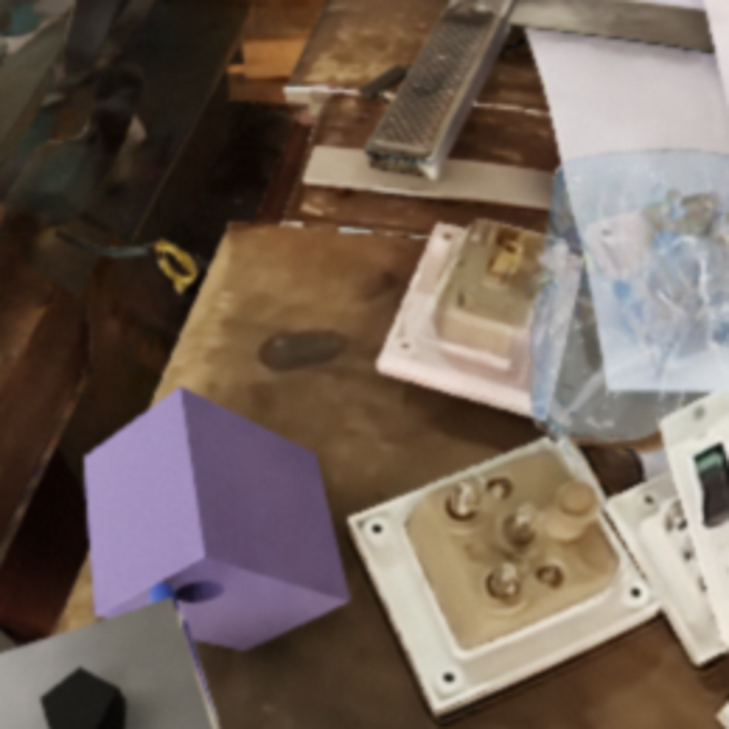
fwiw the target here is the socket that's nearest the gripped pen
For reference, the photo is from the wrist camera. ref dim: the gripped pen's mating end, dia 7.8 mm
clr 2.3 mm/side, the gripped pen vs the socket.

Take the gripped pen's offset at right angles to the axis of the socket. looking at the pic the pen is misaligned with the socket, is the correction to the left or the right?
to the right

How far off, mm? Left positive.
9.2 mm

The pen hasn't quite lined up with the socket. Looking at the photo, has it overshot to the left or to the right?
It has overshot to the left.

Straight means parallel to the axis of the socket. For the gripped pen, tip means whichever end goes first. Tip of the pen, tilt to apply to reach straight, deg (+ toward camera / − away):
12°

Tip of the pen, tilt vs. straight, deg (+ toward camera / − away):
-12°

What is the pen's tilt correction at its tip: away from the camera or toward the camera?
The tip needs 12° toward the camera.

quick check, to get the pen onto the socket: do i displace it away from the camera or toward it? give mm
away from the camera, 9.0 mm
